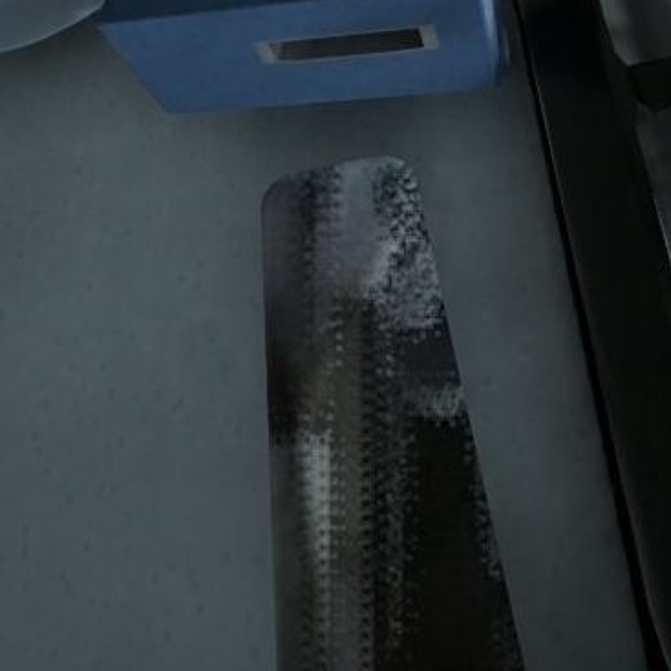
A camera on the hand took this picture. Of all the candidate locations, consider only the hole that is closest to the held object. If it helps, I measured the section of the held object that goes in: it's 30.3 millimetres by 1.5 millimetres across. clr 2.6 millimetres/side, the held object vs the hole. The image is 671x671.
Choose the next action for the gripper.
Tilt the held object's rear end 14 degrees to the left and 3 degrees further from the camera, pivoting on its leading end. Twist it 8 degrees anticlockwise, as seen from its rear end. Move the held object 2.1 mm to the left. Then guide it straight in.
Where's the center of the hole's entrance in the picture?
(345, 45)
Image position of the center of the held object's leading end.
(335, 165)
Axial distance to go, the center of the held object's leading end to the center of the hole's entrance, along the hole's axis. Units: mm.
32.1 mm
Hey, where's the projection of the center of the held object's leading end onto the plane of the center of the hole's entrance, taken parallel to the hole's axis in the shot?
(354, 46)
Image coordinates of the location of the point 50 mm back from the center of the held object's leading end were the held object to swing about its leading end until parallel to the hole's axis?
(291, 441)
